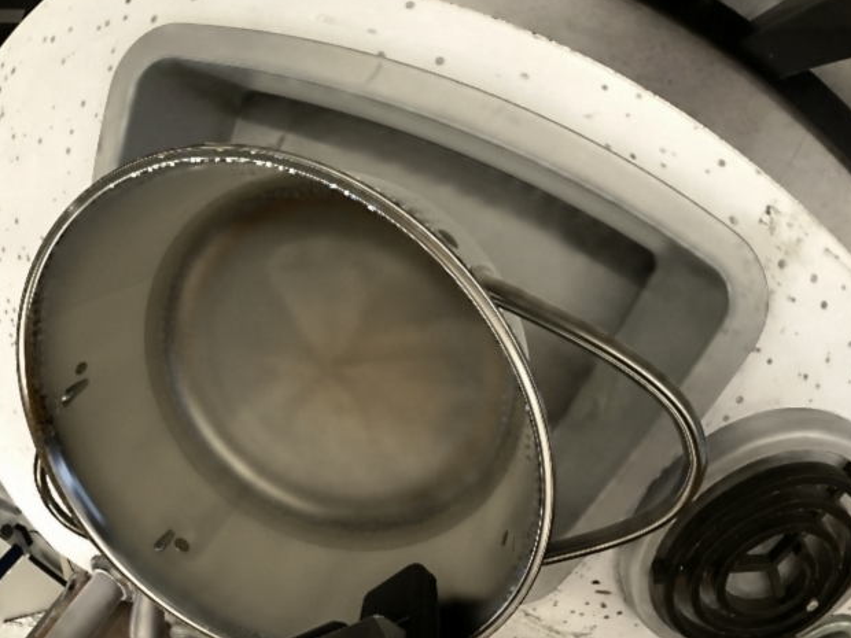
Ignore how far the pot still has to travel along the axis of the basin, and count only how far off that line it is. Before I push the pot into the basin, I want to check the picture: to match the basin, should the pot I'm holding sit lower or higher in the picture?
higher

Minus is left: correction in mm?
-7.3 mm
